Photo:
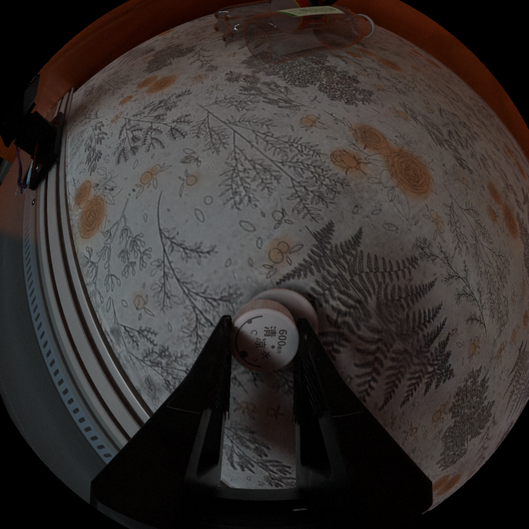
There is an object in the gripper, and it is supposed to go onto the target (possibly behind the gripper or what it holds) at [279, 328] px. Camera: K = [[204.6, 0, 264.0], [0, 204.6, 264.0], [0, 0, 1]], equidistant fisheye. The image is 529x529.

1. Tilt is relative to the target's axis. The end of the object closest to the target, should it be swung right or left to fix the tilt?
It should be swung right.
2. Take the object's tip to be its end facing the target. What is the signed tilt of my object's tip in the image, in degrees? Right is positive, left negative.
-5°
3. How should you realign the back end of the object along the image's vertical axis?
Tilt it up
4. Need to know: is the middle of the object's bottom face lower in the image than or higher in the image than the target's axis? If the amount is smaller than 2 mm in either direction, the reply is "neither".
neither
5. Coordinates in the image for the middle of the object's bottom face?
[263, 330]
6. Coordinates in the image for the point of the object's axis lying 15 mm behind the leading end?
[264, 342]
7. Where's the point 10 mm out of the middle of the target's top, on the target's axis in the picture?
[279, 331]
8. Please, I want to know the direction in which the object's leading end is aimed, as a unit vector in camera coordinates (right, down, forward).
[-0.02, -0.02, 1.00]
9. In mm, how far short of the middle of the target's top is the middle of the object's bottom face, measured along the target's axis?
Can't tell exactly when looking along the axis: about 0 to 6 mm. A side view would help.
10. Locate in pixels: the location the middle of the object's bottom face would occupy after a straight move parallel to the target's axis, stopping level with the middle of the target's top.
[264, 328]
